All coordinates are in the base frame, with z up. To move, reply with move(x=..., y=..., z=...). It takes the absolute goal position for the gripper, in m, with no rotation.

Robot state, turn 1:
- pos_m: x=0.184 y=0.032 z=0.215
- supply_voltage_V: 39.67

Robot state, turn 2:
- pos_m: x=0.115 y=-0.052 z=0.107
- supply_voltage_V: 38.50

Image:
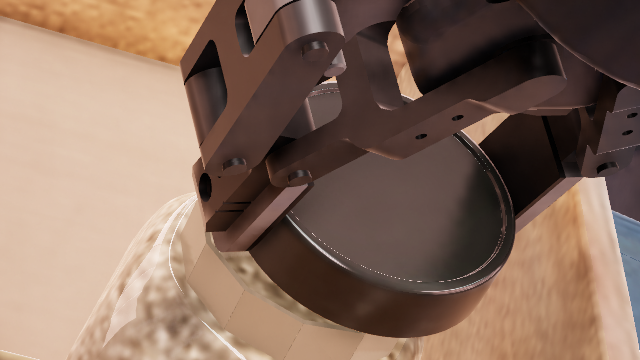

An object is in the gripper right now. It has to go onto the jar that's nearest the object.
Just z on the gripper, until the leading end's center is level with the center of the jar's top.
move(x=0.115, y=-0.052, z=0.100)
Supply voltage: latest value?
38.50 V
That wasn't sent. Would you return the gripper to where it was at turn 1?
move(x=0.184, y=0.032, z=0.215)
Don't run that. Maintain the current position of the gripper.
move(x=0.115, y=-0.052, z=0.107)
